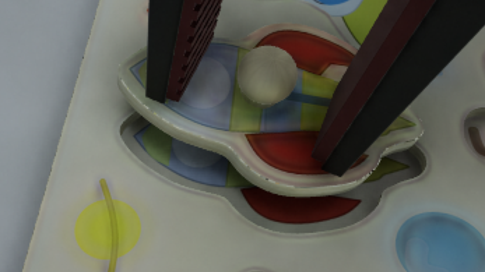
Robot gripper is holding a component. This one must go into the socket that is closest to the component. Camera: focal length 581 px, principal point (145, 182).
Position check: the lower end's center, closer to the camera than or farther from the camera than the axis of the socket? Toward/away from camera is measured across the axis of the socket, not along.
Farther

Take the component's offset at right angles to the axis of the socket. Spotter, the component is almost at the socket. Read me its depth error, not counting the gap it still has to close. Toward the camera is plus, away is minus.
-5.7 mm

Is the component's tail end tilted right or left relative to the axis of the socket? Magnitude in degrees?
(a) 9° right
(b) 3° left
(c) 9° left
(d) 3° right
a

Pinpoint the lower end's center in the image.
(268, 105)

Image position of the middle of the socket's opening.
(270, 140)

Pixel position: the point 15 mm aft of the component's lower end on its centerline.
(286, 64)

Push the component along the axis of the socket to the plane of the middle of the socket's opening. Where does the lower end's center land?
(266, 121)

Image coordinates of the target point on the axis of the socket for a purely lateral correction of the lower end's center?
(272, 125)
